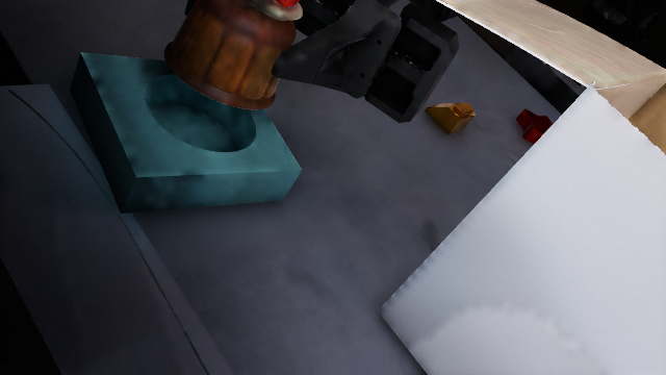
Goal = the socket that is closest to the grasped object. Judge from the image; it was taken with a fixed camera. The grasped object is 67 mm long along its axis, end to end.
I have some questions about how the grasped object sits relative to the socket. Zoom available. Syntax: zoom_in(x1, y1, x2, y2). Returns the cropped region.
zoom_in(70, 0, 310, 240)
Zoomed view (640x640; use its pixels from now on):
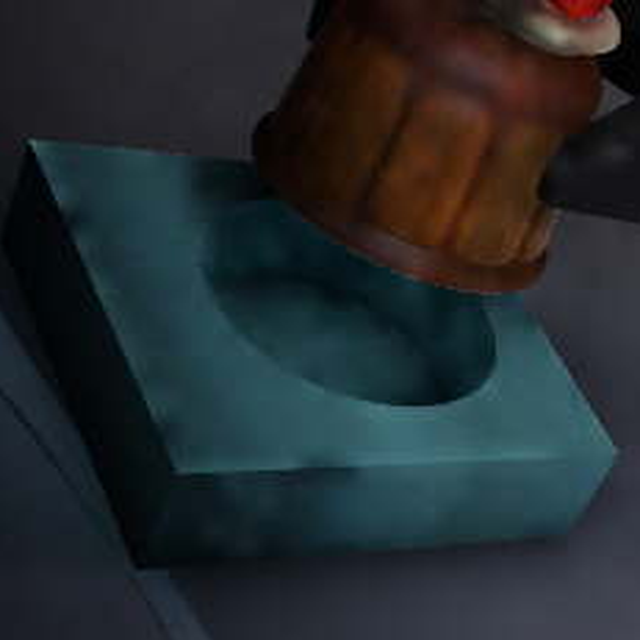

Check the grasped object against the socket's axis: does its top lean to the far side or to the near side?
Far side

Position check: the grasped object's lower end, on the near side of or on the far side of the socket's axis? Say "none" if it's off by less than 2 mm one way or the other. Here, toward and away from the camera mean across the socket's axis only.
Far side

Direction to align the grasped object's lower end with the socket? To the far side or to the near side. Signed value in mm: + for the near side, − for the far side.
+5

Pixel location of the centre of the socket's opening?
(353, 298)

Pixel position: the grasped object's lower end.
(399, 207)

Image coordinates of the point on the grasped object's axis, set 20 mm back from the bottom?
(437, 124)

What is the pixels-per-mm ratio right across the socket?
4.8

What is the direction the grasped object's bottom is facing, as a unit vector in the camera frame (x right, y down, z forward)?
[-0.47, 0.75, 0.46]

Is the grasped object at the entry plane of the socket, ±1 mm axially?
No

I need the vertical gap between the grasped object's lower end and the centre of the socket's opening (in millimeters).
22 mm

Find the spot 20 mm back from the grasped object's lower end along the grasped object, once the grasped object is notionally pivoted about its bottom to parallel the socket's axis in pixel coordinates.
(436, 130)

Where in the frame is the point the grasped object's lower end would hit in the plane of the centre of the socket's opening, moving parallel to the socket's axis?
(361, 287)

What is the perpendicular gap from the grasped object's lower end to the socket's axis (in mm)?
5 mm
